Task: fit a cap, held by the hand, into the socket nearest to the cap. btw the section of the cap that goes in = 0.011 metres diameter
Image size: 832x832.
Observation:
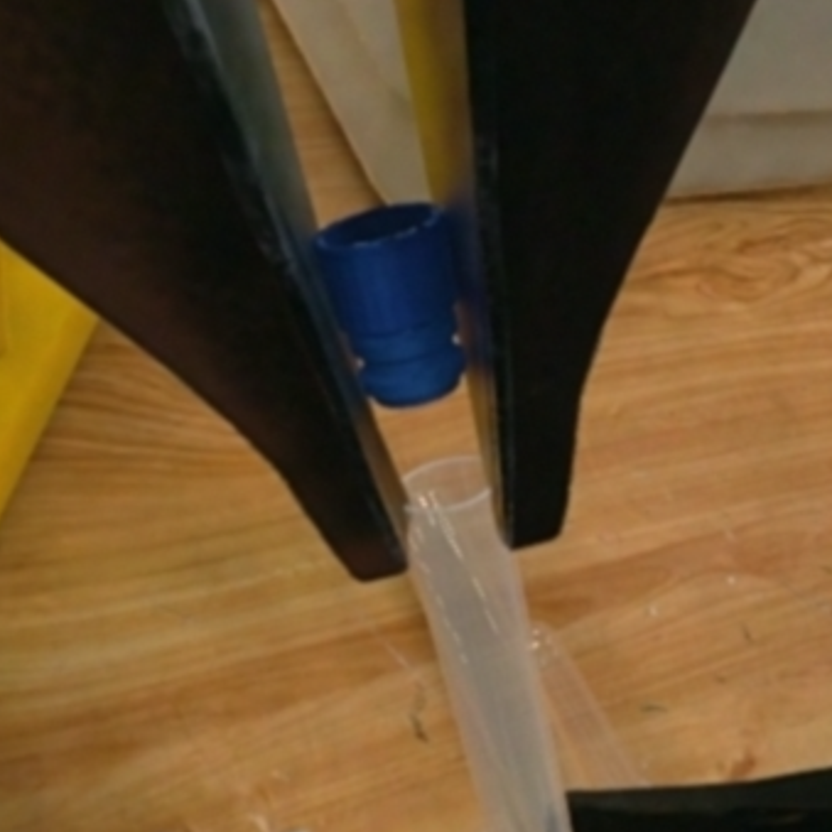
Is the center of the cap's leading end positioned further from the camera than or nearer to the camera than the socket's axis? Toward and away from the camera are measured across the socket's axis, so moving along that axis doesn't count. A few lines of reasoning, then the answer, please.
Leading end at (417, 389), socket at (446, 483)
Gap along the axis ≈ 12.4 mm
Pushed straight in, it lands at (443, 495)
Its miss has a component of 10.9 px nearer to the camera
Scale that way ≈ 4.11 px/mm
Offset = 10.9 / 4.11 = 2.7 mm
=> Nearer
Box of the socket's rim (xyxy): [396, 458, 496, 509]
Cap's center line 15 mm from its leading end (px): (381, 242)
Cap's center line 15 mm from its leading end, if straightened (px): (381, 242)
